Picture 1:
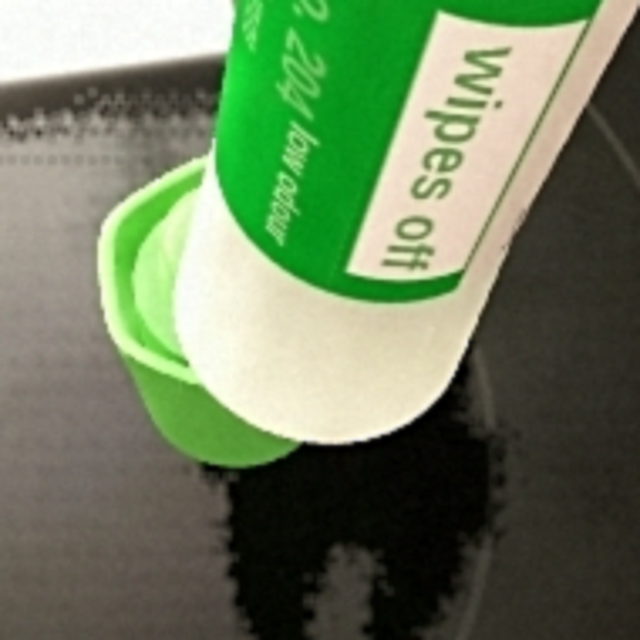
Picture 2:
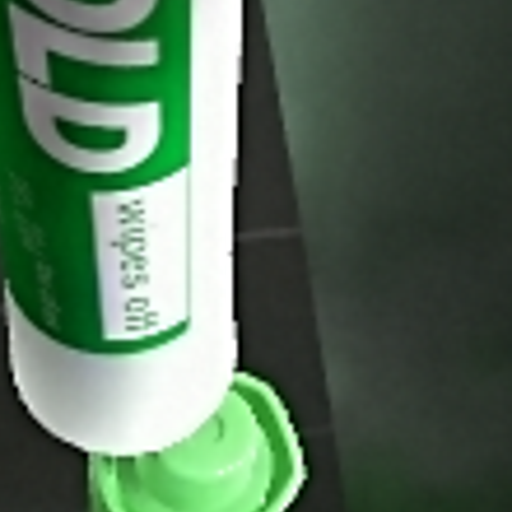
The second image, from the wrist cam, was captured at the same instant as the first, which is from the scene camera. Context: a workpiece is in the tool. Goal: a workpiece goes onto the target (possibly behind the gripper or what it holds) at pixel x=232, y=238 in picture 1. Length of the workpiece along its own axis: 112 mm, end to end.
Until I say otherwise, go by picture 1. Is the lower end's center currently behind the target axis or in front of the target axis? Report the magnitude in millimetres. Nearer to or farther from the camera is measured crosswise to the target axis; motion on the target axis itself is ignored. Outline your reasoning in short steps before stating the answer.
Picture 1: lower end at [324, 312], target at [232, 238]
Picture 2: lower end at [123, 352], target at [202, 427]
Let g be the gap along the axis, d the offset away from picture 1's camera, and s the offset to the right in picture 1
s ≈ 6.0 mm
In picture 1 it looks -5.0 mm out along the axis: 0.44 g + 0.9 d - 0.06 s = -5.0
In picture 2 it looks 4.5 mm out along the axis: 0.45 g - 0.82 d - 0.36 s = 4.5
Solving: g = 2.9 mm, d = -6.6 mm
Final answer: In front, 6.6 mm

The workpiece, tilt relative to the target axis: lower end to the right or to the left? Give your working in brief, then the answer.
Lower end at [324, 312]
30 mm back along its center line: [416, 45]
If it were straight, that would be at [346, 66]
The difference has a component of 71.3 px to the right
At about 20.98 px/mm, that's 71.3 / 20.98 = 3.4 mm
Its rear end leans asin(3.4 / 30) = 7° that way, so its lower end points to the left
Final answer: Left

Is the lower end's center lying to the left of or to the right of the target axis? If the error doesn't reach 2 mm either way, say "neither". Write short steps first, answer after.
Lower end at [324, 312], target at [232, 238]
Gap along the axis ≈ 2.9 mm
Pushed straight on, it lands at [322, 329]
Its miss has a component of 91.2 px to the right
Scale that way ≈ 15.11 px/mm
Offset = 91.2 / 15.11 = 6.0 mm
Final answer: Right

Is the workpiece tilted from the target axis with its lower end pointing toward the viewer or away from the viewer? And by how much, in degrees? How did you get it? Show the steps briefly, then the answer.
Lower end at [324, 312]
30 mm back along its center line: [416, 45]
If it were straight, that would be at [346, 66]
The difference has a component of 29.0 px away from the viewer
At about 17.53 px/mm, that's 29.0 / 17.53 = 1.7 mm
Its rear end leans asin(1.7 / 30) = 3° that way, so its lower end points toward the viewer
Final answer: Toward, 3 degrees
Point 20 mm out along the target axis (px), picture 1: [225, 83]
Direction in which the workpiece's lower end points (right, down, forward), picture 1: [-0.36, 0.42, 0.83]
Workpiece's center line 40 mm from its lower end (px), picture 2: [105, 102]
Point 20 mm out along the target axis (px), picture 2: [233, 312]
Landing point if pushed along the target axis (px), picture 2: [120, 368]
